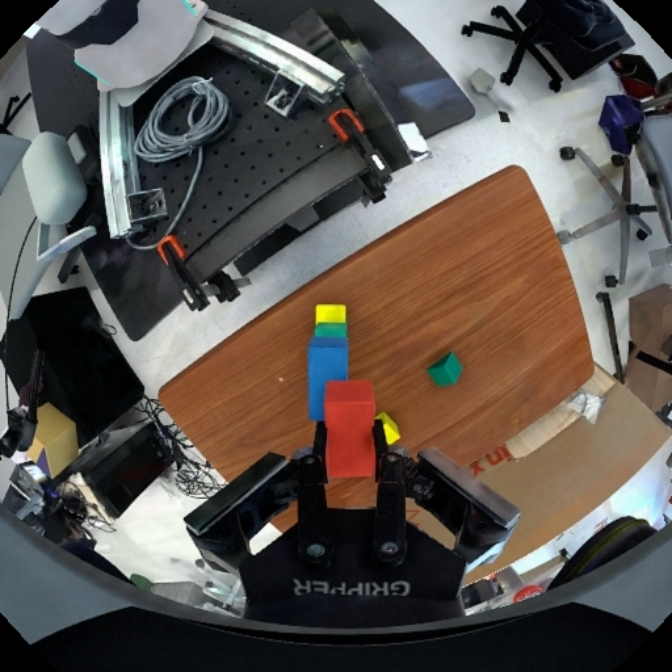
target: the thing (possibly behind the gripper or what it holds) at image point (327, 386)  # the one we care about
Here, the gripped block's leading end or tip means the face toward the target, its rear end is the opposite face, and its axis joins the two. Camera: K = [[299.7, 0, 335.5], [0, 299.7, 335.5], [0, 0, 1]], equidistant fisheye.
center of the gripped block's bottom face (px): (349, 417)
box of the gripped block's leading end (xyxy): [326, 379, 371, 450]
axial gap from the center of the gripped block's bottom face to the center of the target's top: 18 mm
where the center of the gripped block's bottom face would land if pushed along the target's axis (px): (349, 405)
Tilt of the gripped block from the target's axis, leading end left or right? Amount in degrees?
left, 0.2°
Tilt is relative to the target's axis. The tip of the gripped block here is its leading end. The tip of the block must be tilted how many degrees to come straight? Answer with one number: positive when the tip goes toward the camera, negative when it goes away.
-3.4°
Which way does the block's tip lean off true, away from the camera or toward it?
Toward
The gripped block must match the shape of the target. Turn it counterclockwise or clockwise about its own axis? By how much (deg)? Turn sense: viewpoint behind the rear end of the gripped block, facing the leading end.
clockwise, 2.8°
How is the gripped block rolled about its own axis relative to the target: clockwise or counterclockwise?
counterclockwise
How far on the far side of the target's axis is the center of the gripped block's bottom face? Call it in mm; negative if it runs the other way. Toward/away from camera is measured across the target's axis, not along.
16
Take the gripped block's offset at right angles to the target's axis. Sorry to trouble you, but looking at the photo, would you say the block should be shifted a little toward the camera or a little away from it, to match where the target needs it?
toward
